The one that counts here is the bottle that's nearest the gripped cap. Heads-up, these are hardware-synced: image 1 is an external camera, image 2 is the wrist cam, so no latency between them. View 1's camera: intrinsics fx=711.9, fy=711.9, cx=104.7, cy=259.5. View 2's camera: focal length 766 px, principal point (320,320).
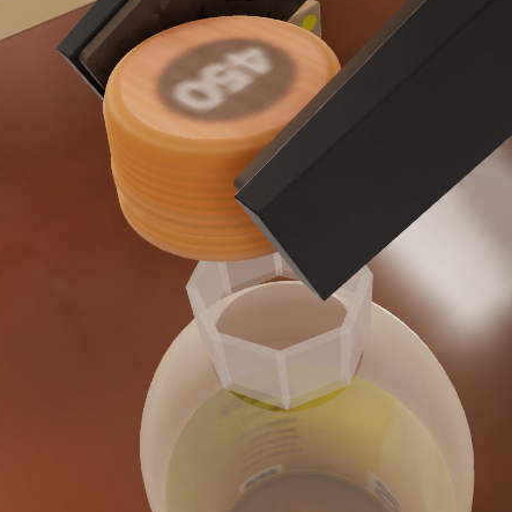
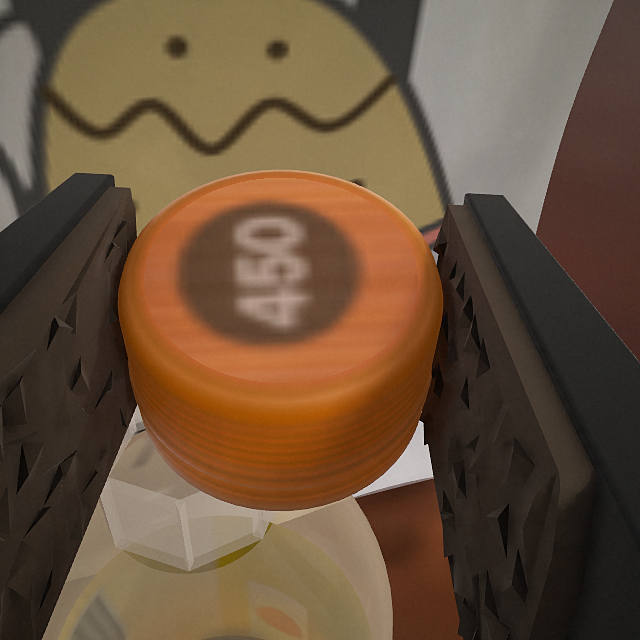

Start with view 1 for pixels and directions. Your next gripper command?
Swing the gripped cap's top 4.9° left and 2.5° toward the camera, pivoting on its bottom. Move the gripped cap 5 mm right and 11 mm toward the camera. Then guide it straight on.
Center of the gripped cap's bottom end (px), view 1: (225,181)
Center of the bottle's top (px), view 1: (276,280)
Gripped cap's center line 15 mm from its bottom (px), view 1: (220,98)
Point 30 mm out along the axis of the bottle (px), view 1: (256,127)
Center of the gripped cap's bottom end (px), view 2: (282,380)
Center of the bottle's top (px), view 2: (183,415)
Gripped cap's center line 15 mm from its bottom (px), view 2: (282,295)
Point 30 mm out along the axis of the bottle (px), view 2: (158,228)
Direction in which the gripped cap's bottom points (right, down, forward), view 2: [-0.04, 0.62, 0.79]
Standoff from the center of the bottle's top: 10 mm
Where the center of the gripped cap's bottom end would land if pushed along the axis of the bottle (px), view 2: (281,434)
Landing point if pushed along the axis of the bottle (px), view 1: (234,227)
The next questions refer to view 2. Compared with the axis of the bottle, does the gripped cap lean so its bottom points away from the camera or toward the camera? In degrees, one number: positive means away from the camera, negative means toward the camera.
5.3
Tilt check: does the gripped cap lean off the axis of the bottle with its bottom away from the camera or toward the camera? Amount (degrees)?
Away, 5.3°
